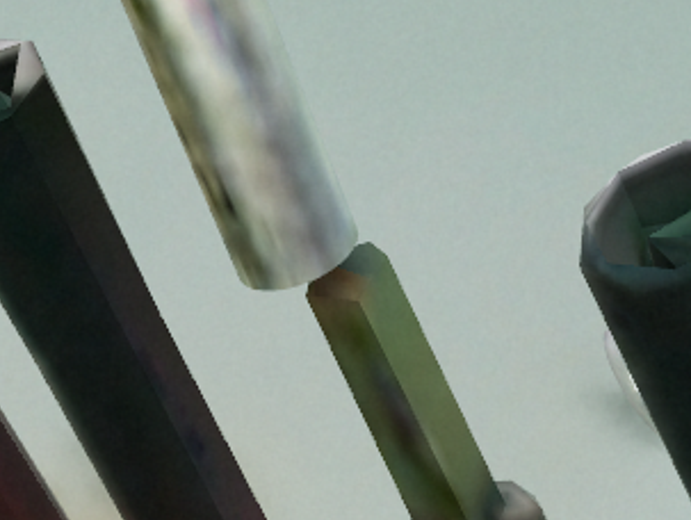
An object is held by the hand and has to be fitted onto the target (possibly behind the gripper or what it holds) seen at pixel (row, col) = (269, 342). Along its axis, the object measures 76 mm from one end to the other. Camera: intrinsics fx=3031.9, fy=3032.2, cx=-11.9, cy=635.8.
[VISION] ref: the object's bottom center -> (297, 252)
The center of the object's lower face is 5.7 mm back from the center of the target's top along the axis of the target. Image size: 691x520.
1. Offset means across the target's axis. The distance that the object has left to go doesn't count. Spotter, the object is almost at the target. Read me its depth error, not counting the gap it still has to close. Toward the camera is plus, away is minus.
+2.0 mm

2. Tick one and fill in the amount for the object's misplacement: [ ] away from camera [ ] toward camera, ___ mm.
Toward camera, 2.0 mm

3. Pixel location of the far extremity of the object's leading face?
(283, 224)

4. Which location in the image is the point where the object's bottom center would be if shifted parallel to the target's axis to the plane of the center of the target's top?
(318, 294)

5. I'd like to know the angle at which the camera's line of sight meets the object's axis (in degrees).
61°

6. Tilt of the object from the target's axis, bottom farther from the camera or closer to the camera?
closer

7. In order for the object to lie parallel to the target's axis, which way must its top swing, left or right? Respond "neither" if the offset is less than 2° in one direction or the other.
left

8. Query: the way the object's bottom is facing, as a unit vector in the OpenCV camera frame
[0.39, 0.74, 0.55]

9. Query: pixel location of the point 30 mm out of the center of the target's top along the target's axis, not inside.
(228, 35)

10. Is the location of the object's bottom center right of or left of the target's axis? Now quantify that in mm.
left, 3.2 mm

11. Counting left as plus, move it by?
-3.2 mm
